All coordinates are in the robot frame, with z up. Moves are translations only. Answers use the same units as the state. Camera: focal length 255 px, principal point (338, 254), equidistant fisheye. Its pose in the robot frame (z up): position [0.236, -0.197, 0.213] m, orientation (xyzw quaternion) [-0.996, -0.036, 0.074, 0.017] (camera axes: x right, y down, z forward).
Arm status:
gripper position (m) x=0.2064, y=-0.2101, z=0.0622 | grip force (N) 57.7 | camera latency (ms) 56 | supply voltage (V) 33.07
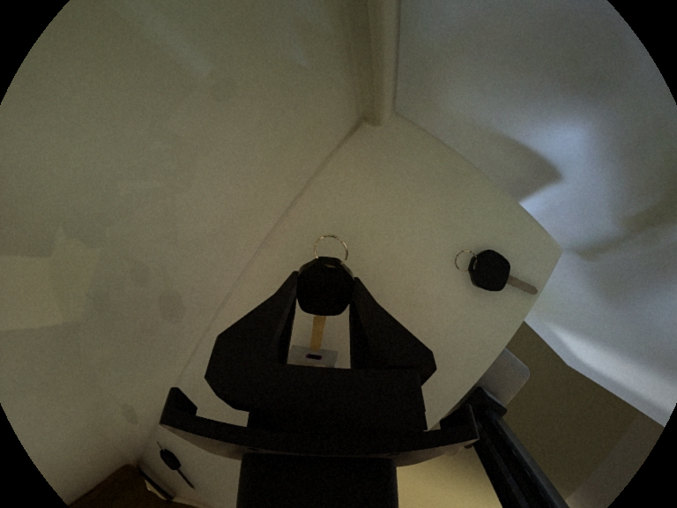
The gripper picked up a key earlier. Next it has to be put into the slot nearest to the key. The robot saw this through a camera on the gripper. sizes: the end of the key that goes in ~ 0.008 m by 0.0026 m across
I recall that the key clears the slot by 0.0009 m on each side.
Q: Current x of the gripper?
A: 0.2064
